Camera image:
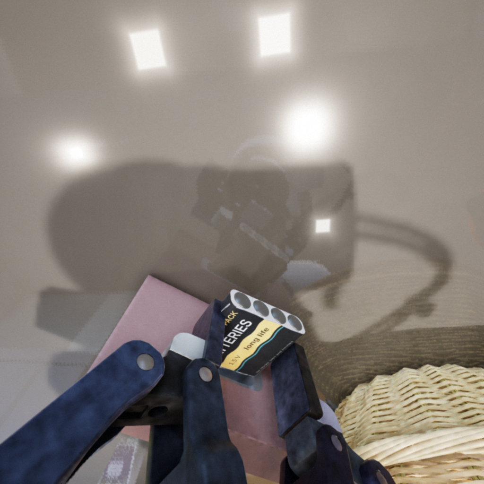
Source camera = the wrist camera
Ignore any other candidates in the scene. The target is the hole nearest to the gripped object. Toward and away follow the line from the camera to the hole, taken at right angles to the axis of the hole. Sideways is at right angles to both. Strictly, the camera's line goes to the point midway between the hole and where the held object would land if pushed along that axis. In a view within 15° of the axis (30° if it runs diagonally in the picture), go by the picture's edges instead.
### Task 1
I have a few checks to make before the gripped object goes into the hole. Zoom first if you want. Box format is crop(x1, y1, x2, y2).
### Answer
crop(130, 290, 280, 440)
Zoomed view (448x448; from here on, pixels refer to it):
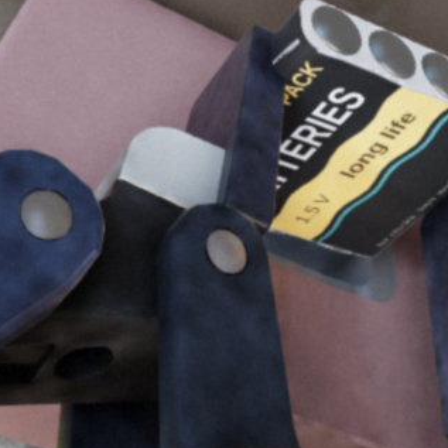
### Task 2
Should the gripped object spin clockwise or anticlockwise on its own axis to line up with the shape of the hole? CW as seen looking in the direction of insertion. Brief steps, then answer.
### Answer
Across its leading end, its midline runs from [168, 173] to [376, 237]
Matched to the hole, that would run from [170, 157] to [377, 253]
So it's rolled about 8° anticlockwise
Answer: clockwise
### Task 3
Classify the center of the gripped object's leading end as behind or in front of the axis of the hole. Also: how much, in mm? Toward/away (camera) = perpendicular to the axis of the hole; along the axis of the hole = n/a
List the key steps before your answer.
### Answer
Leading end at [278, 207], hole at [268, 218]
Gap along the axis ≈ 1.9 mm
Pushed straight in, it lands at [273, 213]
Its miss has a component of 7.3 px away from the viewer
Scale that way ≈ 4.35 px/mm
Offset = 7.3 / 4.35 = 1.7 mm
Answer: 1.7 mm behind
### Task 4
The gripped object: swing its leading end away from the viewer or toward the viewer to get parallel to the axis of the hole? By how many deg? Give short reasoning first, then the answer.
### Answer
Leading end at [278, 207]
30 mm back along its center line: [374, 111]
If it were straight, that would be at [369, 113]
The difference has a component of 4.7 px away from the viewer
At about 3.77 px/mm, that's 4.7 / 3.77 = 1.2 mm
Its tail end leans asin(1.2 / 30) = 2° that way, so its leading end points toward the viewer
Answer: 2° away
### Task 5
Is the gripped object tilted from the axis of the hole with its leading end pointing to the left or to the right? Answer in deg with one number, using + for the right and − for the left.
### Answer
-1
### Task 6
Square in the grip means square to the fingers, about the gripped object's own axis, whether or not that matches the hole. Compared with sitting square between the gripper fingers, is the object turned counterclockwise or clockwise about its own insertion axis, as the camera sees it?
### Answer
Counterclockwise
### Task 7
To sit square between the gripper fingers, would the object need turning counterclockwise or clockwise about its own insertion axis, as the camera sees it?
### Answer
Clockwise
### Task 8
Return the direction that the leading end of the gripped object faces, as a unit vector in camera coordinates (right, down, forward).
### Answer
[-0.56, 0.73, 0.39]
